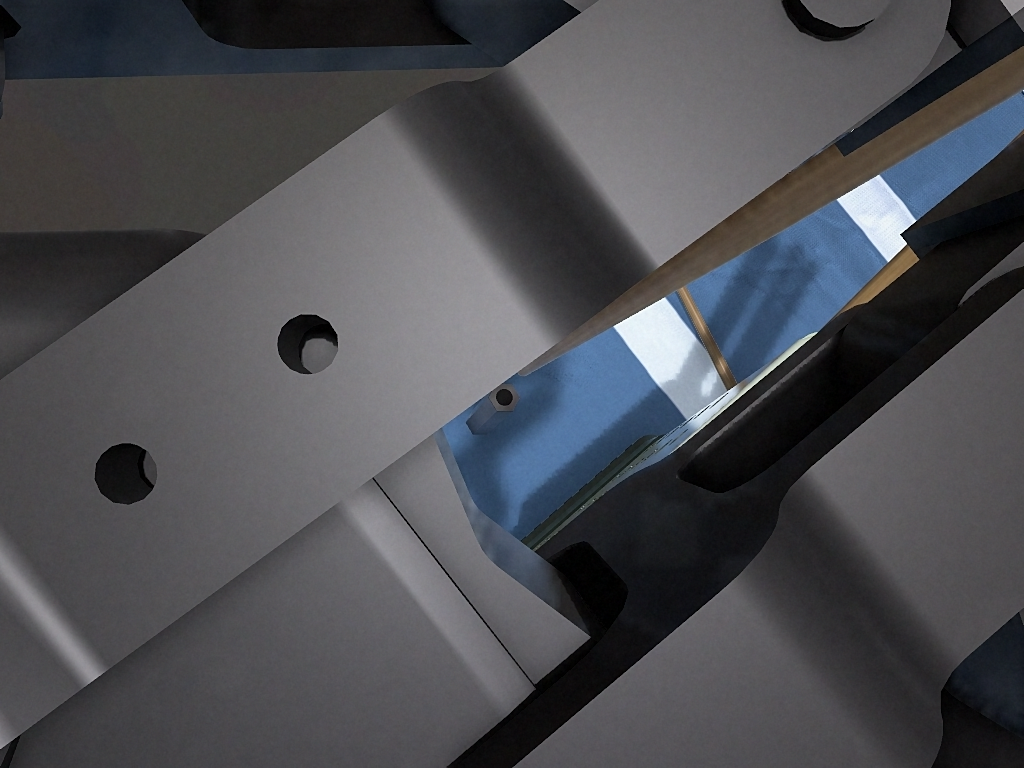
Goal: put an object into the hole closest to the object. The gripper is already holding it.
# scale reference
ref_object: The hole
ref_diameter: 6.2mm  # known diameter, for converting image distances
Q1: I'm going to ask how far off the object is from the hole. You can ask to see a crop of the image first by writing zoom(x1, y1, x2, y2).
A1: zoom(460, 340, 560, 440)
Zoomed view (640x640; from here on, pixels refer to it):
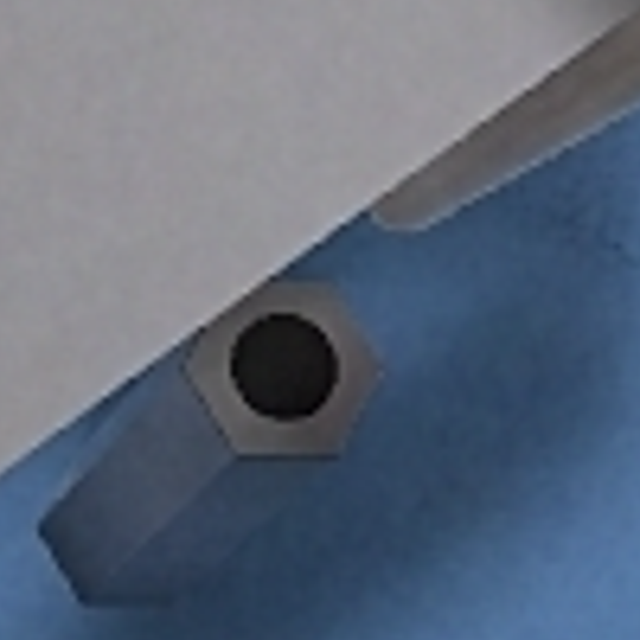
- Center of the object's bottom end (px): (393, 203)
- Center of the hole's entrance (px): (284, 367)
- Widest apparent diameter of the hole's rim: 110 px
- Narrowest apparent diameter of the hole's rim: 106 px
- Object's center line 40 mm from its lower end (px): (601, 69)
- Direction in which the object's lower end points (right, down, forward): [-0.22, 0.14, 0.97]
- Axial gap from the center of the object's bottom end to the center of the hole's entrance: 34.3 mm
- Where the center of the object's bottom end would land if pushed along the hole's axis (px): (265, 337)
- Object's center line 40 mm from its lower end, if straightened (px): (583, 3)
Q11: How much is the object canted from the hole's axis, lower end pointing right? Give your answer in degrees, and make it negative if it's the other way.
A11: -1
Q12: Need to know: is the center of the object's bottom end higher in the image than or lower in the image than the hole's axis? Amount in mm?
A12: Higher, 1.7 mm
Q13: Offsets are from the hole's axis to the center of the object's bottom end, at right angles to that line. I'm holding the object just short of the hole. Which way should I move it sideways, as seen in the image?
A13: Right.
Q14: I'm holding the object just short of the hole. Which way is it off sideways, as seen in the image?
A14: Left.
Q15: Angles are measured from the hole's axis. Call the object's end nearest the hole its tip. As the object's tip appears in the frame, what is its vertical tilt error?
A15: Tip tilted up
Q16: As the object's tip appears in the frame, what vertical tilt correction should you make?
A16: Tip tilted down
